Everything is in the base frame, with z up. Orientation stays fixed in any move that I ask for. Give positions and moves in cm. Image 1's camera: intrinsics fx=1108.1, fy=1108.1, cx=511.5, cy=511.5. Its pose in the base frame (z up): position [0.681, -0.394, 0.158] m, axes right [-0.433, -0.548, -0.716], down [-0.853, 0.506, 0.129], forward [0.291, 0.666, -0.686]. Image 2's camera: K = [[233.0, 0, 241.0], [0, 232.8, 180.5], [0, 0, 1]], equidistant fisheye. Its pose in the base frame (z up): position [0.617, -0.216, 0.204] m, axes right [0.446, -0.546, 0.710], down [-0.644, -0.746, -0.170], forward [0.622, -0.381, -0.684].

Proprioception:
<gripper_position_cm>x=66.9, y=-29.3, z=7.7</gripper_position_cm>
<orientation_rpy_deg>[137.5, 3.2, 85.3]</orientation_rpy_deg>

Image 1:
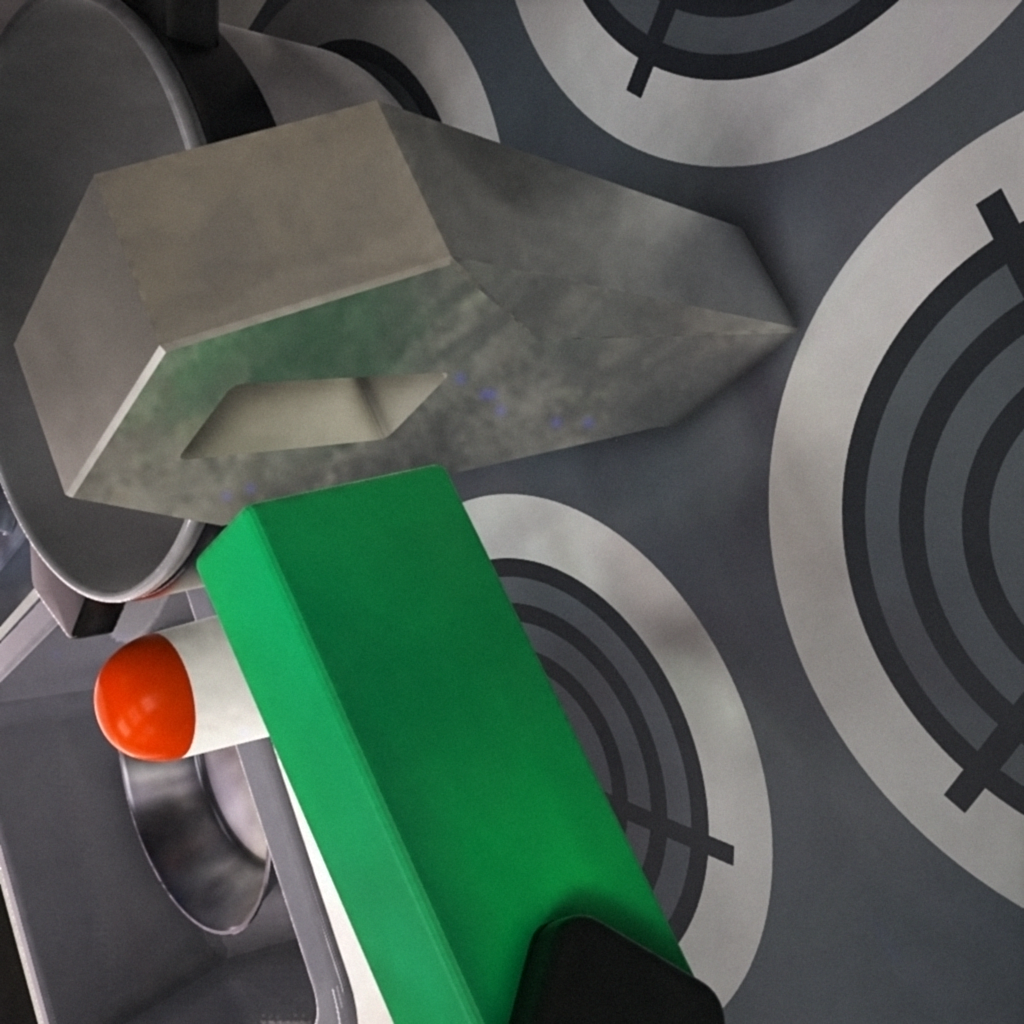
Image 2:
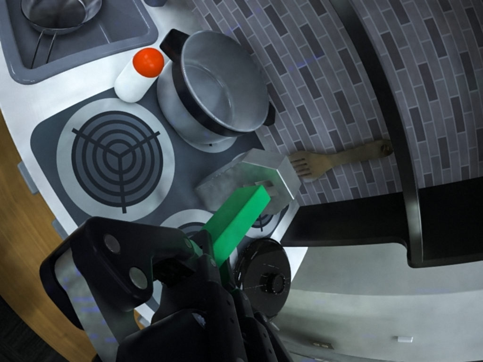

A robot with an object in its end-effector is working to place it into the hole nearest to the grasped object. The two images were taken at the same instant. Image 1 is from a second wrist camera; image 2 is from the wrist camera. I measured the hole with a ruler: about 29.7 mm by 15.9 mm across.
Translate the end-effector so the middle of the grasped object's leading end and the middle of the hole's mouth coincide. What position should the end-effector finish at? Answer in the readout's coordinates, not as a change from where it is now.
x=67.8, y=-29.8, z=7.6
